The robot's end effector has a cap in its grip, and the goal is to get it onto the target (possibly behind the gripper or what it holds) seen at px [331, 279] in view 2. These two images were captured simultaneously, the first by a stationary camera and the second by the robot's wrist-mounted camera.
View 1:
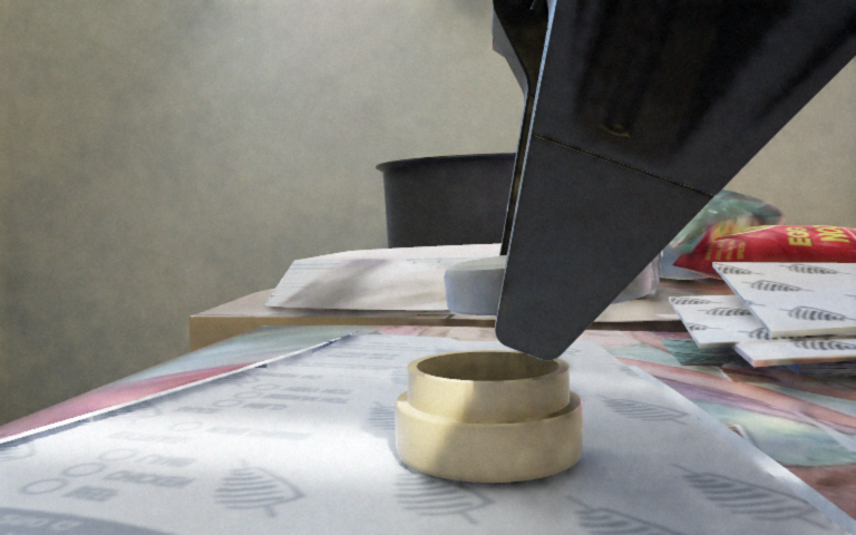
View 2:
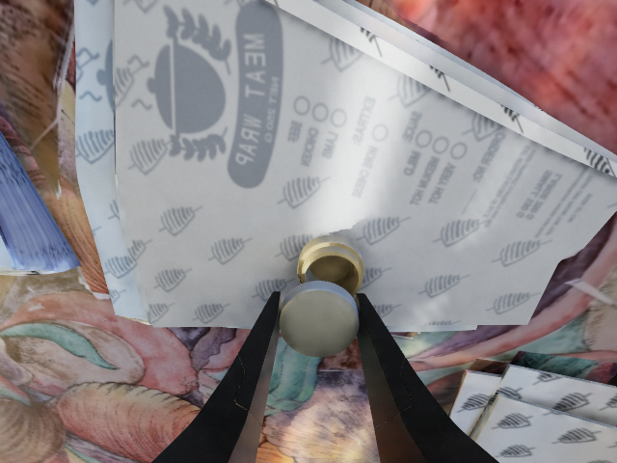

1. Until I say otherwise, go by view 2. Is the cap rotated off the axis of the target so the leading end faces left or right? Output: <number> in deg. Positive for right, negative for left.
-1

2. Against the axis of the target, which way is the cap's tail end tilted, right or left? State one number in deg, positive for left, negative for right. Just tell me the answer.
-1

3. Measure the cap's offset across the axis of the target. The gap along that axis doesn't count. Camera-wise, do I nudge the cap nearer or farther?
nearer

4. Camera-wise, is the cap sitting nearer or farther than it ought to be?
farther

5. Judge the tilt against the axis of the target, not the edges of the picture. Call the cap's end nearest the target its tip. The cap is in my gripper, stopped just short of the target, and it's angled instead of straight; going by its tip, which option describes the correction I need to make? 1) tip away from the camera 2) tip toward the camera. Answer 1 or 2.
2

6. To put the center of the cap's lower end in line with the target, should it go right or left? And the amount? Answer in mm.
7.9 mm right

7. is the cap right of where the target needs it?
no
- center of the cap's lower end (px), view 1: [547, 299]
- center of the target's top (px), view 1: [487, 364]
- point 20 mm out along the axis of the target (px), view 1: [485, 269]
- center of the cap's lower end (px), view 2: [318, 314]
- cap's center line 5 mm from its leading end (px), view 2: [318, 321]
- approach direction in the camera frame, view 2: [0.03, -0.37, 0.93]
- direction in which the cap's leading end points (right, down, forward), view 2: [0.03, -0.29, 0.96]
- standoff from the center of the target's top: 14.4 mm
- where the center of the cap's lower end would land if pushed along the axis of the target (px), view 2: [318, 296]
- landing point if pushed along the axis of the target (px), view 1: [547, 371]

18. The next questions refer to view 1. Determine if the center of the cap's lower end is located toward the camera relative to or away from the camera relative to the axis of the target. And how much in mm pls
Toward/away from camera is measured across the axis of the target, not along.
6.2 mm toward

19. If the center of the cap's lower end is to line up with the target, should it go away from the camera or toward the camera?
away

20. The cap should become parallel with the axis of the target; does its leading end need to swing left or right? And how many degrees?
5° left

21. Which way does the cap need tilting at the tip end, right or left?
Left
